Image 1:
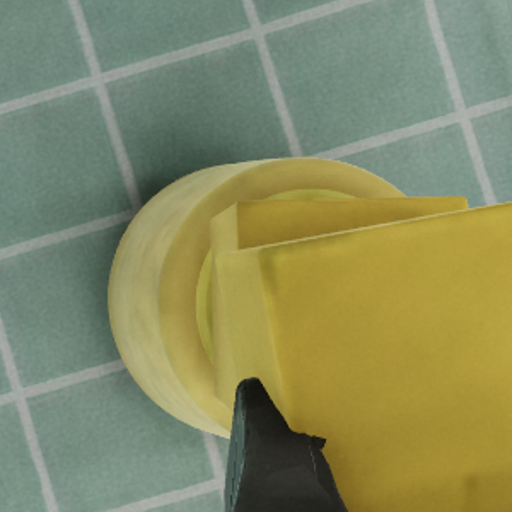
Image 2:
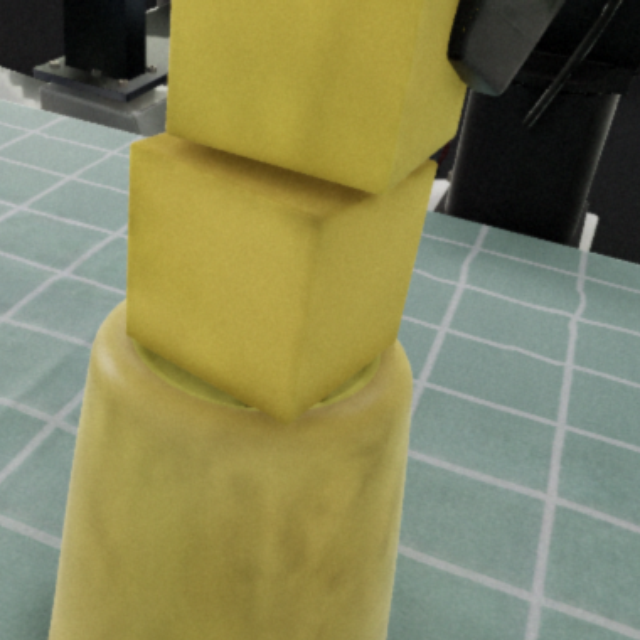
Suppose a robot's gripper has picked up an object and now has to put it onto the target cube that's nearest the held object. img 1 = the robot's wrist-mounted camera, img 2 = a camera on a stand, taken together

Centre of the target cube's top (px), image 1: [356, 311]
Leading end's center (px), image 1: [350, 347]
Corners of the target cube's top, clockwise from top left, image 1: [235, 198], [470, 194], [479, 426], [241, 428]
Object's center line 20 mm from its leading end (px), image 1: [397, 361]
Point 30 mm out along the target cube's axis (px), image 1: [428, 317]
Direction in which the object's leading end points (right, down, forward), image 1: [0.01, 0.04, 1.00]
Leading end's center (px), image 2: [318, 136]
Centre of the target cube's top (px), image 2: [289, 151]
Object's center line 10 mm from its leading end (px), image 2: [327, 71]
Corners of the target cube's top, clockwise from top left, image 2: [125, 140], [266, 99], [441, 161], [320, 222]
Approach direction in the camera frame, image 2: [-0.11, 0.83, 0.54]
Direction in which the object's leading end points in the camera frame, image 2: [-0.11, 0.85, 0.52]
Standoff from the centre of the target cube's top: 2 mm
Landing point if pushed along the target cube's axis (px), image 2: [316, 146]
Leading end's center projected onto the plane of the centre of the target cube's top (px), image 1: [347, 346]

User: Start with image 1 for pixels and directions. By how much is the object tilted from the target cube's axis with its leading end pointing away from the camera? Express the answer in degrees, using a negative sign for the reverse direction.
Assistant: -1

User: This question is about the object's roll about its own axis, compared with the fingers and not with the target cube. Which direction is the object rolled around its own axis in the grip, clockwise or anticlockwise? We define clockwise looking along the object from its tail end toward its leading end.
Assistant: Anticlockwise

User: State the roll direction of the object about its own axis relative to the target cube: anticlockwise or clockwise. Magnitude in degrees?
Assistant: 9 deg anticlockwise

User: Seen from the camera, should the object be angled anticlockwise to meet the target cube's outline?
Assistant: No

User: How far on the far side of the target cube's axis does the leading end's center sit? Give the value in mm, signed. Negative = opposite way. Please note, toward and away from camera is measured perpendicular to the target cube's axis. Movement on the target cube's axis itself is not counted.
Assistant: -1

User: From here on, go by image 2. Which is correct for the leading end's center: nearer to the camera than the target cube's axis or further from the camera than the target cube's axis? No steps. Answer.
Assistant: Further

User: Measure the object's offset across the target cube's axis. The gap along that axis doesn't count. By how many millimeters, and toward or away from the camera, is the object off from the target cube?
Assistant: 4 mm away from the camera.
